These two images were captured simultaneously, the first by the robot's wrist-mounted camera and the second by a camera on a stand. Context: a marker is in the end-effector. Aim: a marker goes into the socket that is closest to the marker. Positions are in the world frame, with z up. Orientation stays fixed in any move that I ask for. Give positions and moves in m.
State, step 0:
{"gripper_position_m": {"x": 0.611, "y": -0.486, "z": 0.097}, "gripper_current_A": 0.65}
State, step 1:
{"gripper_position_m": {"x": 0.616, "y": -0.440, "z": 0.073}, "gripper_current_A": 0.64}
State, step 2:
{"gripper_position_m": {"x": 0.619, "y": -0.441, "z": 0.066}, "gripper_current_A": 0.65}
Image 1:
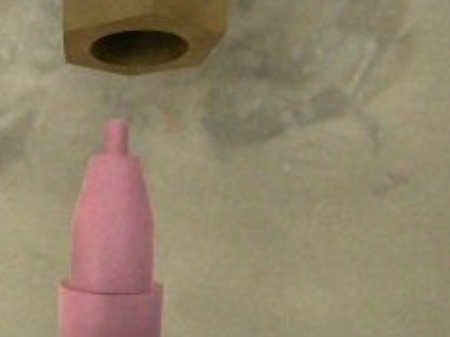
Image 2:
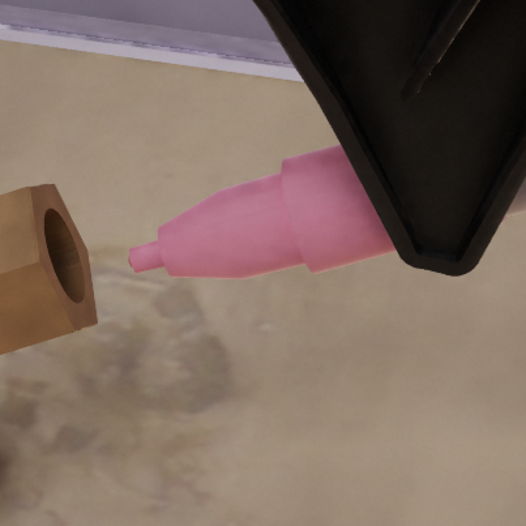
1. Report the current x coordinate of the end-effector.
0.619 m

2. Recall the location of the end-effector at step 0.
{"x": 0.611, "y": -0.486, "z": 0.097}

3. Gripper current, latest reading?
0.65 A
